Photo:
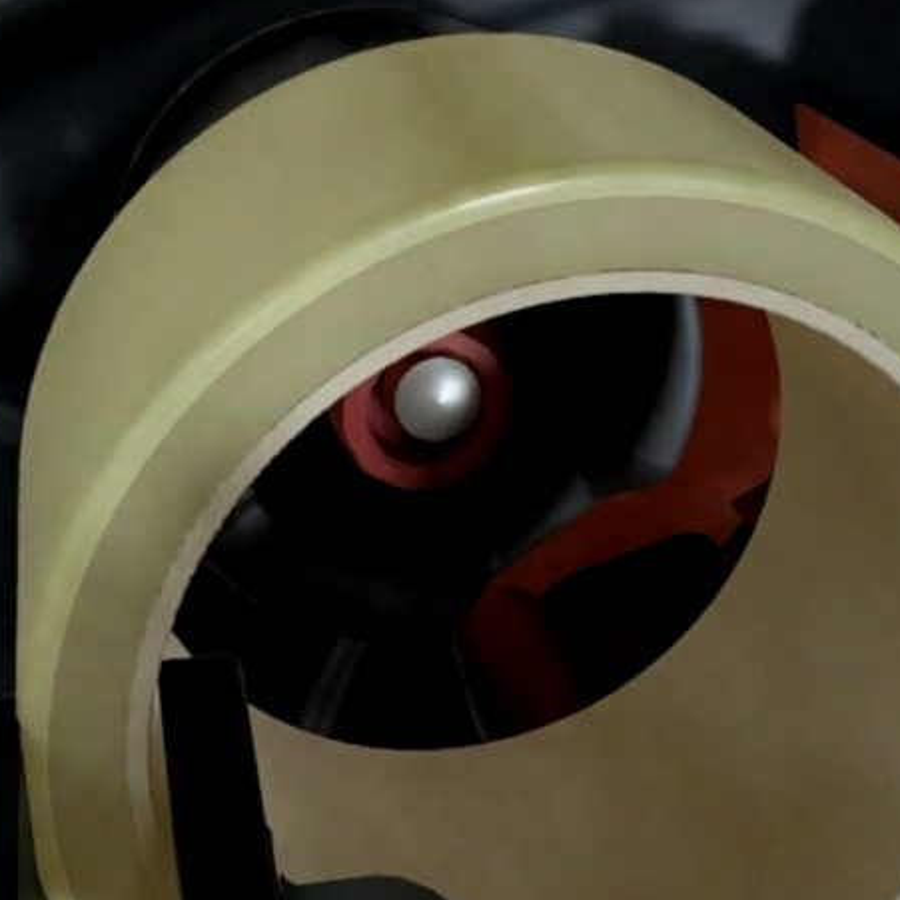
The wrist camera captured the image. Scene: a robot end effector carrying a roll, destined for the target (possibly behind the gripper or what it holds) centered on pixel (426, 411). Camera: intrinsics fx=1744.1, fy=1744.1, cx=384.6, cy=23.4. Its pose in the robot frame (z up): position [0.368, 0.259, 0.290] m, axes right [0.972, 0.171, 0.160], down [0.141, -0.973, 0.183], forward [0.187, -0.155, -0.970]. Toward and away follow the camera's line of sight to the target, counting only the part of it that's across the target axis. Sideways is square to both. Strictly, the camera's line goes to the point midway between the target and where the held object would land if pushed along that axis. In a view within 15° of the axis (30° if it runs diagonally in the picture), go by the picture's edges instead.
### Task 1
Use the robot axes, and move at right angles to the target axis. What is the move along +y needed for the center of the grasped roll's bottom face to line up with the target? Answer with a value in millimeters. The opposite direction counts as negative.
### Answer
-4.9
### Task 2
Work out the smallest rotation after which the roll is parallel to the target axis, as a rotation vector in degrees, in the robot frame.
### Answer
[-2, -2, 0]
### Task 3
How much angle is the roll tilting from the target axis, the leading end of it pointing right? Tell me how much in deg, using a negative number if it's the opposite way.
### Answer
-1
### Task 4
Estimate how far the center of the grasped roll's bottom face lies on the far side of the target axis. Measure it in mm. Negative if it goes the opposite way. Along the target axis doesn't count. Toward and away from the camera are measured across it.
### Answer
-4.5
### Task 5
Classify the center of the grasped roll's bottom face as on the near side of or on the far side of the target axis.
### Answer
Near side
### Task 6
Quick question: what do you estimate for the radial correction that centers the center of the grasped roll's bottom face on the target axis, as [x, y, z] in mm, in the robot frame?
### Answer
[0.9, -4.9, 0.0]
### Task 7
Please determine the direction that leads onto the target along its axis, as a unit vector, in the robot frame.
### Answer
[0.00, 0.00, -1.00]
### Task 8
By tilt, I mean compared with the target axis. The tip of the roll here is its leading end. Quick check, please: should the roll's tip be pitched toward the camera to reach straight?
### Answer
No
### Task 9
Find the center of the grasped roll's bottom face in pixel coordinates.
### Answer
(463, 450)
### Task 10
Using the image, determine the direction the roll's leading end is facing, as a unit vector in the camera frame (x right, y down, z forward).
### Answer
[-0.19, -0.23, 0.95]
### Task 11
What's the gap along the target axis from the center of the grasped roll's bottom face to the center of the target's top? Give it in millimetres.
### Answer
22.9 mm
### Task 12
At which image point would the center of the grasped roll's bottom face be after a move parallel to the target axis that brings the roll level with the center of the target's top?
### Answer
(426, 374)
